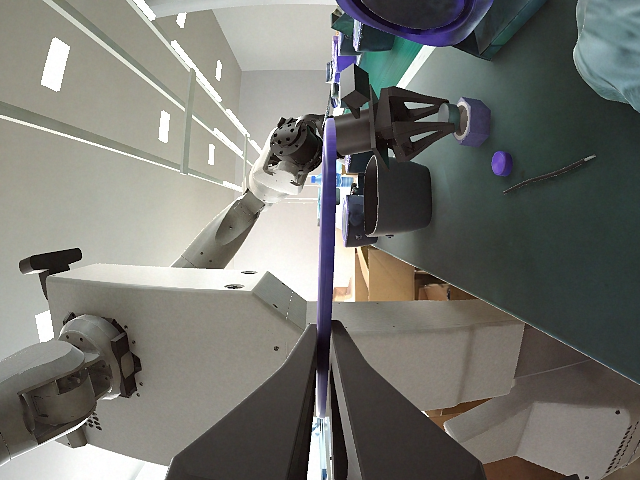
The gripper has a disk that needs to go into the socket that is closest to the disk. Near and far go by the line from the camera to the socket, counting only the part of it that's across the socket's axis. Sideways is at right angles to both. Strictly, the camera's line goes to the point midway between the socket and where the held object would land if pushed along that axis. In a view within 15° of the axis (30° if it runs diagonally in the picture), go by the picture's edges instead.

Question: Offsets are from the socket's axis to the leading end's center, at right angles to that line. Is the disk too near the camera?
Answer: No
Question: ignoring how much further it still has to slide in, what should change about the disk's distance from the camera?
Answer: make it closer
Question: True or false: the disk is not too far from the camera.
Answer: False
